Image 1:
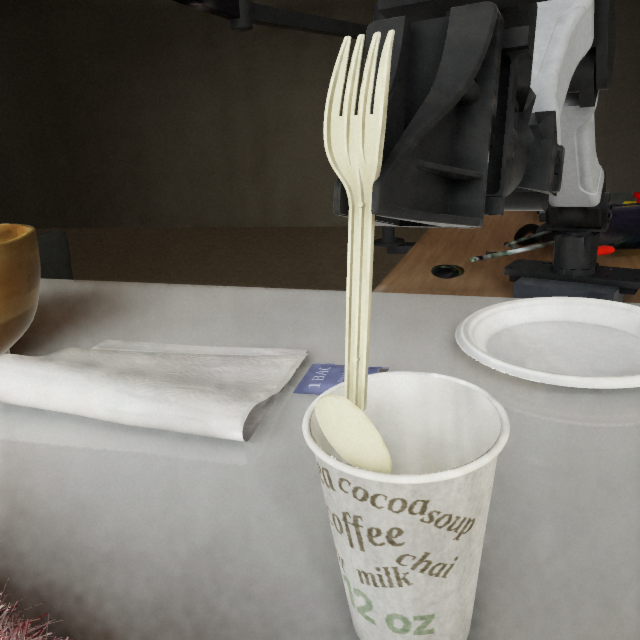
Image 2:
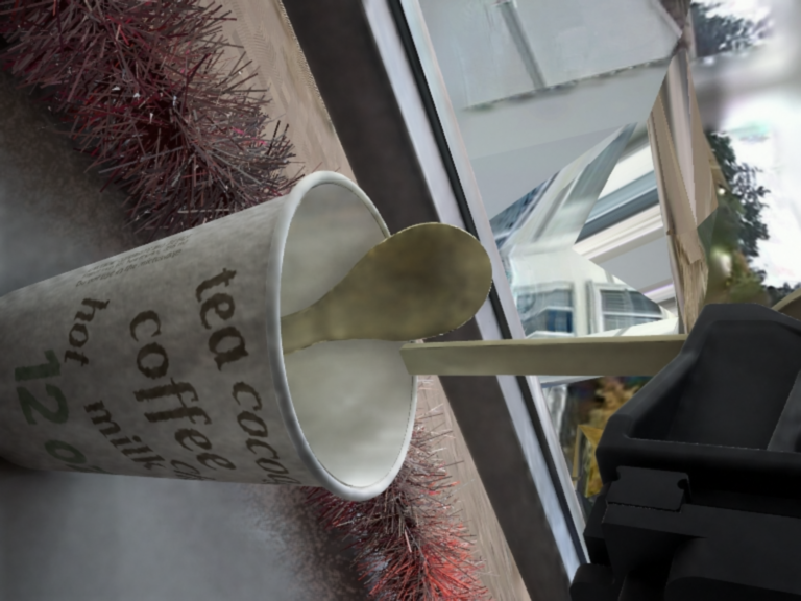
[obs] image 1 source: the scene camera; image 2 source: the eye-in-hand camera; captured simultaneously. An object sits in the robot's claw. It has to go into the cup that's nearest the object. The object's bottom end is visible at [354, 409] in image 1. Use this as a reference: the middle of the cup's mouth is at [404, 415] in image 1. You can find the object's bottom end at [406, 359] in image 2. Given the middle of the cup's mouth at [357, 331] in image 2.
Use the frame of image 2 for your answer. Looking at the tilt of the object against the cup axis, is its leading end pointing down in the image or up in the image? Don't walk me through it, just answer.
up
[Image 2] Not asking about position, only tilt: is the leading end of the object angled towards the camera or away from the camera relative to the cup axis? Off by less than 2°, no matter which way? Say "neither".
away
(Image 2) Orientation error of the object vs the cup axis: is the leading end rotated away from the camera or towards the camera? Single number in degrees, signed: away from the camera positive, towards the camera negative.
10
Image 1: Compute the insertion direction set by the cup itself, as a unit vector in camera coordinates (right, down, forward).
[0.08, 0.94, 0.34]
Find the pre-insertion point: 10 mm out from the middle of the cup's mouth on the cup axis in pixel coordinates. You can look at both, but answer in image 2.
[391, 326]
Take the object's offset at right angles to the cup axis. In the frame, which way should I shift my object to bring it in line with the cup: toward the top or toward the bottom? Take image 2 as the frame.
top
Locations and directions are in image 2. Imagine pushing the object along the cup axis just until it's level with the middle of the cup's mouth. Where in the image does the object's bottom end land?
[388, 361]
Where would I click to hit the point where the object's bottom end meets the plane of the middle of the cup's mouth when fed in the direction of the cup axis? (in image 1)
[355, 420]
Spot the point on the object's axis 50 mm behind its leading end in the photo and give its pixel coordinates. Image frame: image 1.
[358, 294]
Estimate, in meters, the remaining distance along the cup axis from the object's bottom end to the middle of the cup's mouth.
0.0055 m
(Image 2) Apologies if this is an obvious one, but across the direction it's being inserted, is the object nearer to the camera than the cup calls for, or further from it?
further
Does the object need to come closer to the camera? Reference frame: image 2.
Yes.
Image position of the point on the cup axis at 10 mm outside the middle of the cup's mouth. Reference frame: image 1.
[404, 394]
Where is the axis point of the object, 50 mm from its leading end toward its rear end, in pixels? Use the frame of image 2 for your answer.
[572, 355]
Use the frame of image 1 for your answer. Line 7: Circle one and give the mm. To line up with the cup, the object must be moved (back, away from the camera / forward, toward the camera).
Back, away from the camera, 2.8 mm
